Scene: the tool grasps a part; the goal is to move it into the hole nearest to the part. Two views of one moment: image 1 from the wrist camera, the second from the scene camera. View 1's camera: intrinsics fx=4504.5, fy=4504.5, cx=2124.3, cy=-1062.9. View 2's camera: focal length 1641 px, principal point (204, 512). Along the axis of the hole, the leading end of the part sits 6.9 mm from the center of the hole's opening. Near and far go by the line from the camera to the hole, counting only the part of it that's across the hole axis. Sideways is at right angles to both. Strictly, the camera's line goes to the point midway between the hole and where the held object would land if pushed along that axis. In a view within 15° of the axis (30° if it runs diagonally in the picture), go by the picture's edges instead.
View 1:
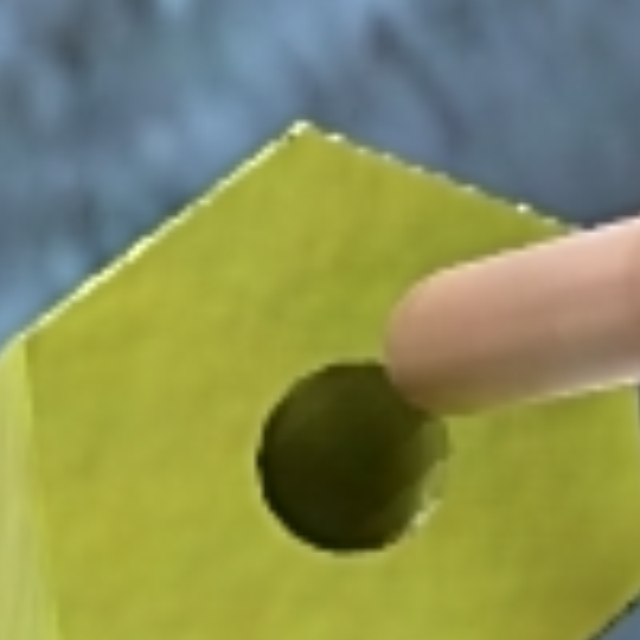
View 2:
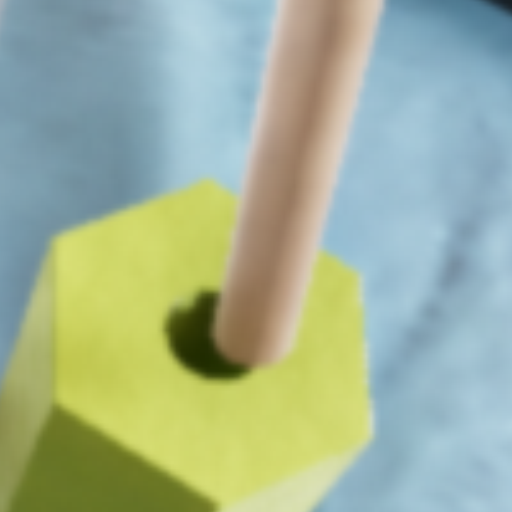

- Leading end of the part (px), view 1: (453, 343)
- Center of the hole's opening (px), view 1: (355, 456)
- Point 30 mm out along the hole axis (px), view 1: (578, 273)
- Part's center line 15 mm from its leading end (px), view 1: (554, 319)
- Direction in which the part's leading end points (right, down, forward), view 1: [-0.59, 0.31, 0.75]
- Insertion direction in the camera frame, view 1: [-0.59, 0.49, 0.64]
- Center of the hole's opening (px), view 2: (214, 334)
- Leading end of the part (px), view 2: (251, 339)
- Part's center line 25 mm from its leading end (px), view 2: (300, 127)
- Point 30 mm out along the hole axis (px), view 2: (325, 139)
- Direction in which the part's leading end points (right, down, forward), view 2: [-0.12, 0.53, 0.84]
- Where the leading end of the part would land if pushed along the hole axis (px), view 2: (229, 376)
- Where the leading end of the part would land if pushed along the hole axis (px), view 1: (405, 383)
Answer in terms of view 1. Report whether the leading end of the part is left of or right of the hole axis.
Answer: Right
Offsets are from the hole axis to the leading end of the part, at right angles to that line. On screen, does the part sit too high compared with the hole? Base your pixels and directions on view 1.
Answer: Yes
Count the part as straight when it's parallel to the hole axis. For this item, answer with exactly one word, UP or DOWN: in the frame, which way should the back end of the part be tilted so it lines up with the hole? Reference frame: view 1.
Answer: UP
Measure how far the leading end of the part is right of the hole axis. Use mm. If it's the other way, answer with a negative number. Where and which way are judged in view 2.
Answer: 3.0
